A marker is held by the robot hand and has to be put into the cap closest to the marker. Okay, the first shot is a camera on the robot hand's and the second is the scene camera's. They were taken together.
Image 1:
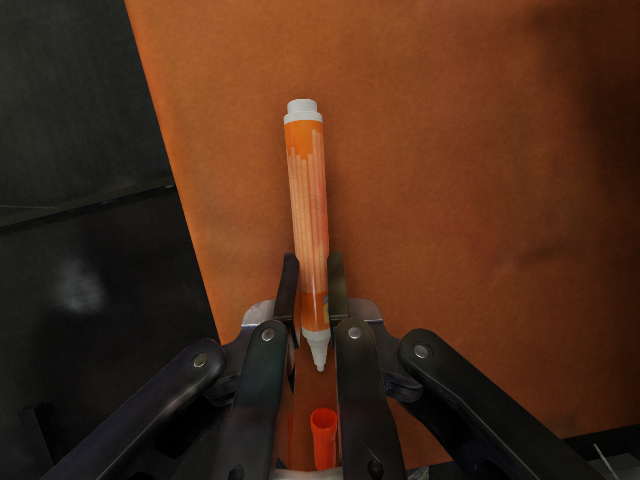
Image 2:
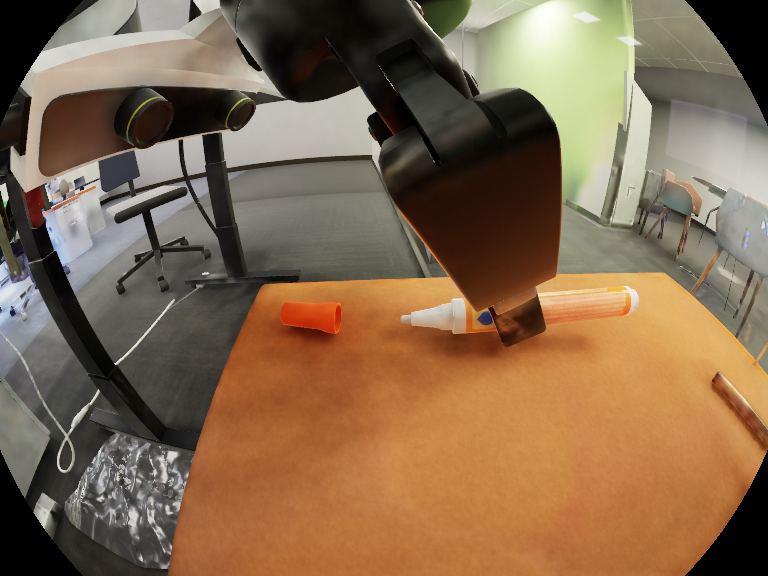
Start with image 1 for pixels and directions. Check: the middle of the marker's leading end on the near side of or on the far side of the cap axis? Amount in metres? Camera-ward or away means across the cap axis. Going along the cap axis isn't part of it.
Near side, 0.0016 m
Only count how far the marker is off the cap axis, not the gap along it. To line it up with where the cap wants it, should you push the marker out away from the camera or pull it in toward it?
Push out
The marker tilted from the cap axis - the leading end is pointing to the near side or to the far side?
Far side
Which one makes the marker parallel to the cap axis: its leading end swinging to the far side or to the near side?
Near side
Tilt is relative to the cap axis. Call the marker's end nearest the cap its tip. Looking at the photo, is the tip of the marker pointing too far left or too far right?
It's pointing too far right.
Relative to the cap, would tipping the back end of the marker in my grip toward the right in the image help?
Yes
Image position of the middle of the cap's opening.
(323, 418)
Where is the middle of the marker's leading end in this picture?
(320, 369)
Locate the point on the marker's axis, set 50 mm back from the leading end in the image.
(314, 283)
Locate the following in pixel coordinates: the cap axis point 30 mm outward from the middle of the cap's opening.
(322, 367)
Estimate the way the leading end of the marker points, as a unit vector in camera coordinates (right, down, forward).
[0.06, 0.97, 0.23]
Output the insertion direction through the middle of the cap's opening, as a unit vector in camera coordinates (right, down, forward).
[0.03, 0.99, 0.10]
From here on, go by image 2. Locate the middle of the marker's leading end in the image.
(400, 319)
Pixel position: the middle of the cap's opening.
(337, 318)
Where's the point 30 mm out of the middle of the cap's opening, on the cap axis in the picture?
(401, 323)
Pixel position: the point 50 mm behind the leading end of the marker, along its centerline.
(507, 312)
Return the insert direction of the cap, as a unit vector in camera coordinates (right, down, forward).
[-0.99, -0.07, 0.09]
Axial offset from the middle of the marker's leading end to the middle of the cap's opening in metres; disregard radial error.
0.0295 m
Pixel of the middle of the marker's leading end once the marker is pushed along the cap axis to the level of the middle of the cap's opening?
(338, 314)
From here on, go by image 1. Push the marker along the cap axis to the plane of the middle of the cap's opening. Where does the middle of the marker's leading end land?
(322, 420)
